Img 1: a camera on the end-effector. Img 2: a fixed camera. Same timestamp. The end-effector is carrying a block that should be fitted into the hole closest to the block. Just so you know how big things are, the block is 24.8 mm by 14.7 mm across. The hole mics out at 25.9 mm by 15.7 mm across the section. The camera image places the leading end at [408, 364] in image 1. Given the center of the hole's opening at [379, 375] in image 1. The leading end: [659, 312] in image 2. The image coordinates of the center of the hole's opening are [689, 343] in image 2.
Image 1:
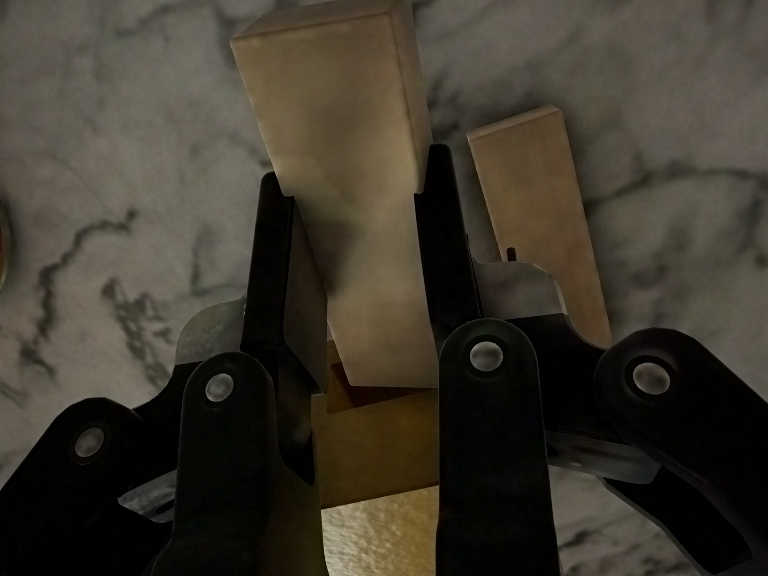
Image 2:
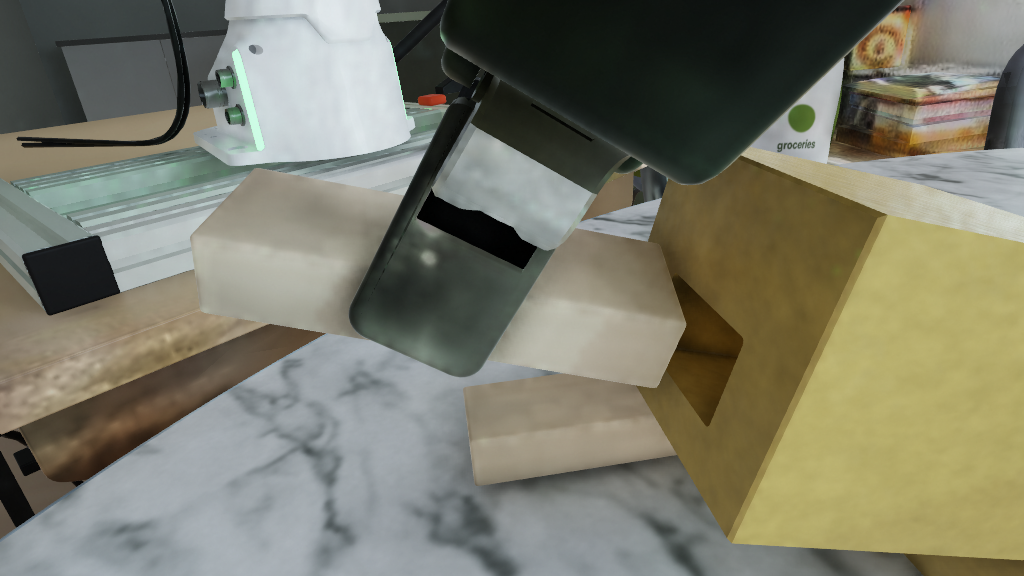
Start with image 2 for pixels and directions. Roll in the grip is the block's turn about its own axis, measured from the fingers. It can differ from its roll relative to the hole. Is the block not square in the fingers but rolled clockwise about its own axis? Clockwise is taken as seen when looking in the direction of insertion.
Yes
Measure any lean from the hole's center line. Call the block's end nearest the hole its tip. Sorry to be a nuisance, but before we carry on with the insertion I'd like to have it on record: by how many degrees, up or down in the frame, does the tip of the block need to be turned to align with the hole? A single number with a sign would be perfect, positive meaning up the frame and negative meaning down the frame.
+1.9°
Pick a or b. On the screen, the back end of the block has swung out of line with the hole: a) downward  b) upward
b
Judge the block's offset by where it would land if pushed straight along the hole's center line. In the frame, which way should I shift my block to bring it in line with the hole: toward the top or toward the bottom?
bottom
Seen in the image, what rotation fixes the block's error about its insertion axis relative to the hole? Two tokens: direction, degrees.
anticlockwise 12.9
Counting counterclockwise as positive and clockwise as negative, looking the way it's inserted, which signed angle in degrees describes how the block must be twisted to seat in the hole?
12.9°
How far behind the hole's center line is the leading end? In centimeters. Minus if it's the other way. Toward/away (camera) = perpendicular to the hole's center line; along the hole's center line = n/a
+0.68
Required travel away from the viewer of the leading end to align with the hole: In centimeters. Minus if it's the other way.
-0.68
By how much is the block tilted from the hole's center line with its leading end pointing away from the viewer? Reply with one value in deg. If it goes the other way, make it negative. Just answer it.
-7.5
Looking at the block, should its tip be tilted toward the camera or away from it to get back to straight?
away
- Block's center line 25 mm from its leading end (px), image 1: [386, 278]
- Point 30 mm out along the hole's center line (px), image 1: [330, 282]
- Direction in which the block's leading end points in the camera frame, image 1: [0.20, 0.77, 0.60]
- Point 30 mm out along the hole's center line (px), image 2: [517, 319]
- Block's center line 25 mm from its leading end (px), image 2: [522, 287]
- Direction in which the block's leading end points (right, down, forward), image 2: [0.98, 0.18, 0.08]
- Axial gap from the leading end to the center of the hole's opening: 0.28 cm
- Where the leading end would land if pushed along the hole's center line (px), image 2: [674, 314]
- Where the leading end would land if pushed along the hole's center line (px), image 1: [412, 372]
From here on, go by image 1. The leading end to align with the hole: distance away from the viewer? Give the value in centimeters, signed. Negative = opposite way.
+0.38
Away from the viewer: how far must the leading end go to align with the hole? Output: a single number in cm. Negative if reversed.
+0.38
